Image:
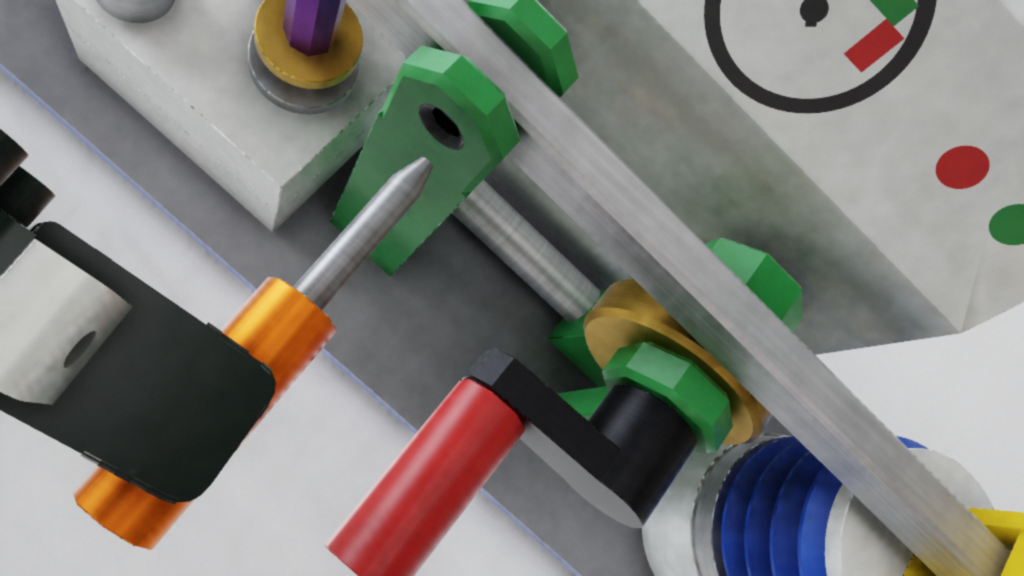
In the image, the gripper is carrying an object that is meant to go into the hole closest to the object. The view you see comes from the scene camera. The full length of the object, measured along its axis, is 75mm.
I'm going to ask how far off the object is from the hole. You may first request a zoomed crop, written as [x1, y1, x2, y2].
[280, 30, 530, 280]
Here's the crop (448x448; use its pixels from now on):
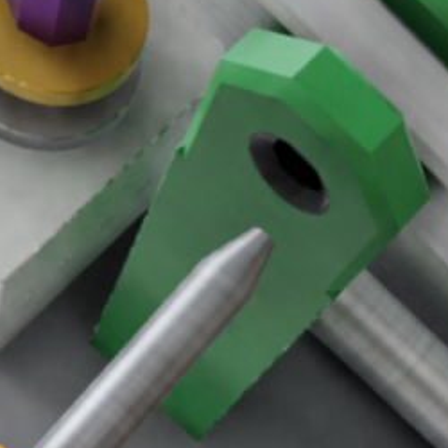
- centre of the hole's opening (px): (289, 174)
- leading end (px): (263, 237)
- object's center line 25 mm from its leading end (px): (99, 424)
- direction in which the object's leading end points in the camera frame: [0.57, -0.75, 0.34]
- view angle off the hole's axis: 64°

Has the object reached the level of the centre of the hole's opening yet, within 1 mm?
no
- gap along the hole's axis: 7.4 mm
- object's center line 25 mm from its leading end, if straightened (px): (88, 413)
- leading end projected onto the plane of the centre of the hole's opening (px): (310, 190)

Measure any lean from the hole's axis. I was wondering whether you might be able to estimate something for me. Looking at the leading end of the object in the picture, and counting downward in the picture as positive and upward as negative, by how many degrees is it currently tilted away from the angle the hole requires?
-3°

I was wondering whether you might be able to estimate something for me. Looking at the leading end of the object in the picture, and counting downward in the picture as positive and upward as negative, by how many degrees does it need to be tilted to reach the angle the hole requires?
+3°
